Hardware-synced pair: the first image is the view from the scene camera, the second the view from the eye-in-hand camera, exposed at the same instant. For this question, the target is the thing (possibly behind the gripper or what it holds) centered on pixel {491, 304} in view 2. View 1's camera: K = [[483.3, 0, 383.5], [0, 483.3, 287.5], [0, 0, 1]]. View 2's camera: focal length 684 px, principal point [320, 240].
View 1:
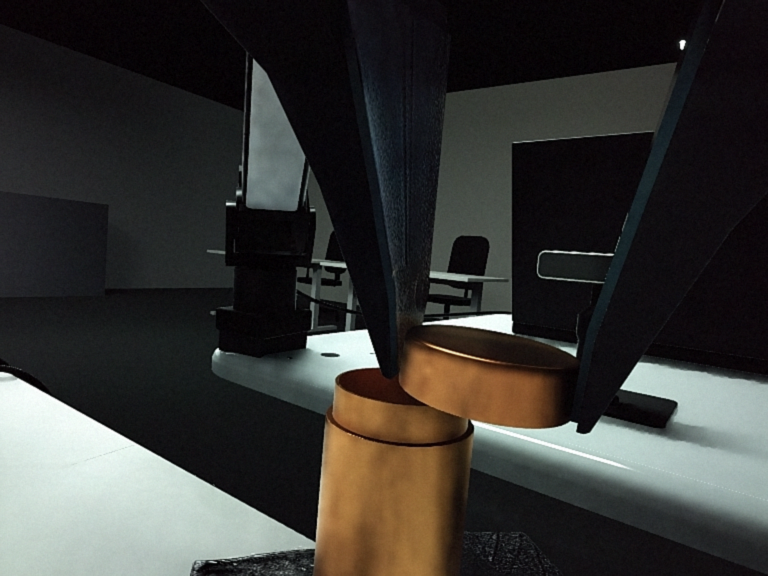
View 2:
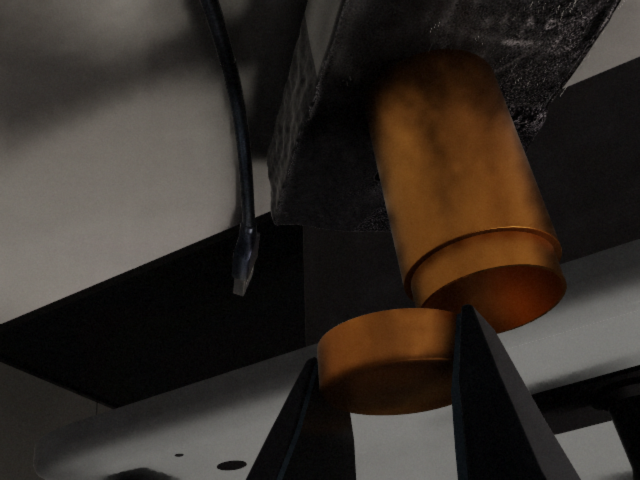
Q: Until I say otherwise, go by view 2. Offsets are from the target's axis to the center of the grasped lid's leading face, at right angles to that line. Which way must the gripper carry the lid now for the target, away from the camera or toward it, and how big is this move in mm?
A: Toward the camera, 1 mm.
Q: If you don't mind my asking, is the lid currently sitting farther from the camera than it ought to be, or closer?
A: farther
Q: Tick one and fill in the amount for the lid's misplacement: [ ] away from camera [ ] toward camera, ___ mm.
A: Away from camera, 1 mm
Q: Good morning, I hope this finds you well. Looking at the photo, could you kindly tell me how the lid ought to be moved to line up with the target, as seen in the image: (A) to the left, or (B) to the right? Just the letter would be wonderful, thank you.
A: B
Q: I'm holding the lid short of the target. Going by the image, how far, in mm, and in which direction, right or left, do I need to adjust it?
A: 21 mm, right
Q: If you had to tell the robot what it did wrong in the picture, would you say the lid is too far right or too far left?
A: I'd say it's too far left.
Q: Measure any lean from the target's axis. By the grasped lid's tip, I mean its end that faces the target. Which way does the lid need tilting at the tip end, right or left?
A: Left
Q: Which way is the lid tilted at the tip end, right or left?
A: Right
